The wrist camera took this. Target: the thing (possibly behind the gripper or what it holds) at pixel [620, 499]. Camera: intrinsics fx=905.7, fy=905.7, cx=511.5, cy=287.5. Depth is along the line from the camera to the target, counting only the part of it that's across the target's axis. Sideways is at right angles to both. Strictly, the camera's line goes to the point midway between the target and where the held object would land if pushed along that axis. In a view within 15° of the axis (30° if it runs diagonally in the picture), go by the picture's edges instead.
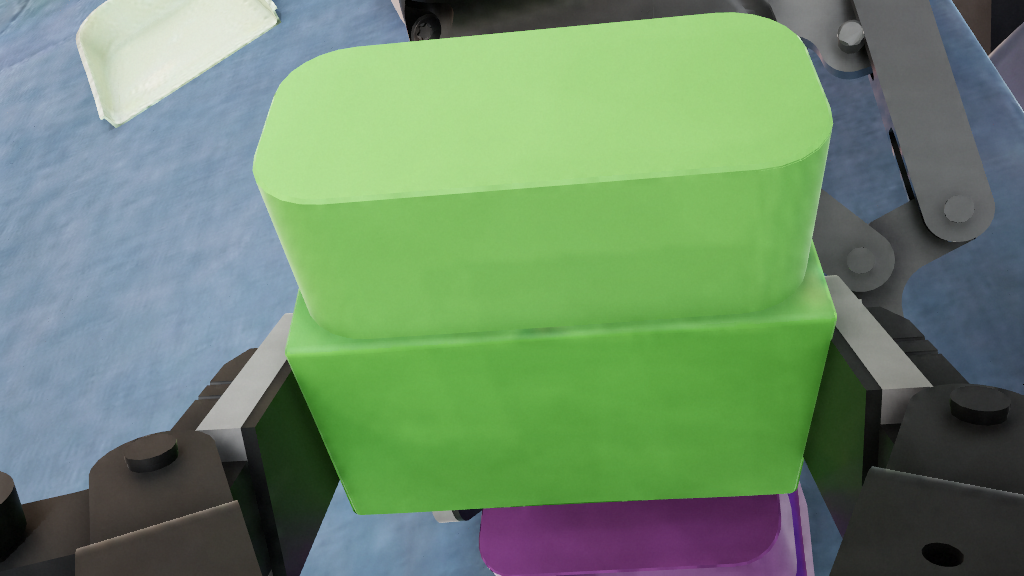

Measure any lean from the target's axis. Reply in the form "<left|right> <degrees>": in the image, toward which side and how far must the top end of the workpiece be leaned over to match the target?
left 15
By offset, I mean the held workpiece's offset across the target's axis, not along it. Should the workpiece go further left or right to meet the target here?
left
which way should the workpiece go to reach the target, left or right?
left
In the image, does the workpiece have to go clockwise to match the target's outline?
Yes.
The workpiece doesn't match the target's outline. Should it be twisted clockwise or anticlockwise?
clockwise
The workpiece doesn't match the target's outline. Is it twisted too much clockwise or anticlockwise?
anticlockwise
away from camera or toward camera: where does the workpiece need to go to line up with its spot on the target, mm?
toward camera, 5.3 mm
